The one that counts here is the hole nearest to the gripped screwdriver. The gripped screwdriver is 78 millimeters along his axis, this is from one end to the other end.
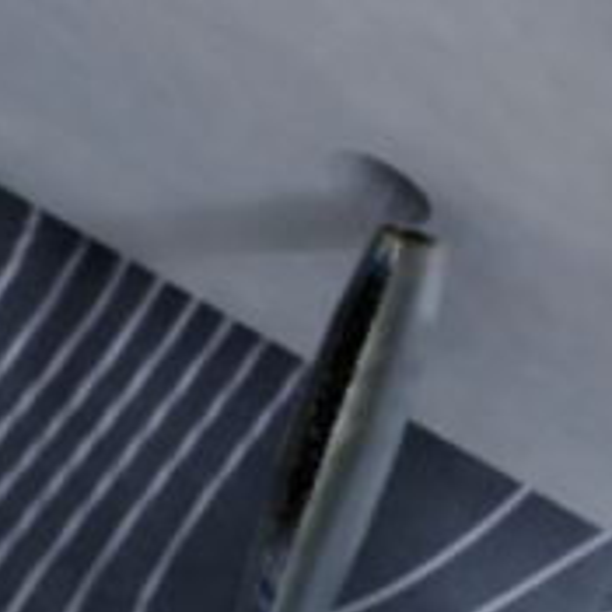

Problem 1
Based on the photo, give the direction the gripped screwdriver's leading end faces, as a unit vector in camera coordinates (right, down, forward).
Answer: [0.34, -0.94, -0.06]
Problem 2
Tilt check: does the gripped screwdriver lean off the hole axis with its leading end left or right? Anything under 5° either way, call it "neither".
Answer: Left
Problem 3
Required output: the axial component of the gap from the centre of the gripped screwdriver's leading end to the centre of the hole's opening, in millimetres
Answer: 2.0
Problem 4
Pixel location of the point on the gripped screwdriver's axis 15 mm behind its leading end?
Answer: [333, 456]
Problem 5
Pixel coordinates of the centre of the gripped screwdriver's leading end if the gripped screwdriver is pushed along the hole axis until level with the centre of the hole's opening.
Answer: [428, 211]
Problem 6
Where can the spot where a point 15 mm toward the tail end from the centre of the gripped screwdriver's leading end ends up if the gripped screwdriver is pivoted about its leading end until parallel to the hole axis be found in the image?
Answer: [299, 436]
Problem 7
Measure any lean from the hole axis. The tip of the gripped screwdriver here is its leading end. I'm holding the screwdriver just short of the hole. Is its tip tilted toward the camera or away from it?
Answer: Toward the camera.
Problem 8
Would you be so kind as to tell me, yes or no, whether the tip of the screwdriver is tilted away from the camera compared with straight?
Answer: No
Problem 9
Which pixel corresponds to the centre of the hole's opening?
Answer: [377, 188]
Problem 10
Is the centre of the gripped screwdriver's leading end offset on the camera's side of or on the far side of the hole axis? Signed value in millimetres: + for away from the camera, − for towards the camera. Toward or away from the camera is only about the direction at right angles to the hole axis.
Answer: -0.8
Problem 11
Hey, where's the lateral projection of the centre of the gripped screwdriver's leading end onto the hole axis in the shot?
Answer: [363, 212]
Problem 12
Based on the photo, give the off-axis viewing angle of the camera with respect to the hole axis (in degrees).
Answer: 67
